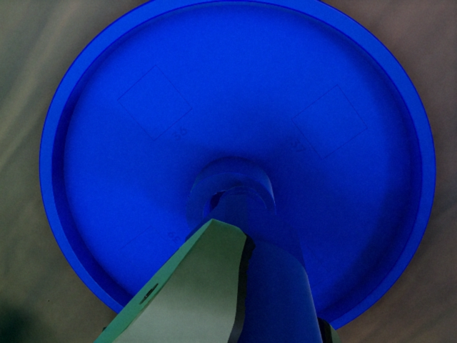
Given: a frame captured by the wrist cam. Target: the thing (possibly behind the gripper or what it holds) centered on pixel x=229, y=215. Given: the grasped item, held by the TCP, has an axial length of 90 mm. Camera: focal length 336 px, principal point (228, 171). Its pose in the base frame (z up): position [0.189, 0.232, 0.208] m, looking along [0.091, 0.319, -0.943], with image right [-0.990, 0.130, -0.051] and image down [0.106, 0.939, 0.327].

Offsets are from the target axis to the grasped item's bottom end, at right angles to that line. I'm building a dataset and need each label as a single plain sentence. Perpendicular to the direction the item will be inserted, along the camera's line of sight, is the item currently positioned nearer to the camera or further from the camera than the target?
It is positioned nearer to the camera.

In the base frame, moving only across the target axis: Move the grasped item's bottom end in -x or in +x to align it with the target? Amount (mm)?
+x, 6.9 mm

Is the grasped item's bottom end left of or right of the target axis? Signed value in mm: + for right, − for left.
+5.0

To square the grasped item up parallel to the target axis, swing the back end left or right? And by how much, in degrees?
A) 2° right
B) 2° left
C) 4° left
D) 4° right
B

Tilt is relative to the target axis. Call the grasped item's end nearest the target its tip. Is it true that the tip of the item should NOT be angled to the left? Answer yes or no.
yes

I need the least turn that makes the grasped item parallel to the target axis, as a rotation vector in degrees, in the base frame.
[11, 0, 0]

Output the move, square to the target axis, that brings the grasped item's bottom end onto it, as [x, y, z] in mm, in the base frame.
[6.9, 9.4, 0.0]

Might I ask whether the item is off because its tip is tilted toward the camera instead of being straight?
Yes

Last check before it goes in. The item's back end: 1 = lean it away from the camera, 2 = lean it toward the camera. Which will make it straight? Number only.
2

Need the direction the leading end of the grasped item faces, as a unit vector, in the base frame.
[0.00, -0.20, -0.98]
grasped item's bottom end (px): (241, 200)
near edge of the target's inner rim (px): (231, 190)
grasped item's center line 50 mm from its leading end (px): (242, 290)
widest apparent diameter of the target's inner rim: 54 px
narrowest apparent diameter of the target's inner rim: 48 px
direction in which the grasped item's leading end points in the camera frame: [0.03, -0.51, 0.86]
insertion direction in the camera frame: [0.05, -0.33, 0.94]
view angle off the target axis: 27°
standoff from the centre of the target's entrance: 5.2 mm
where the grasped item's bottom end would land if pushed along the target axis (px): (241, 196)
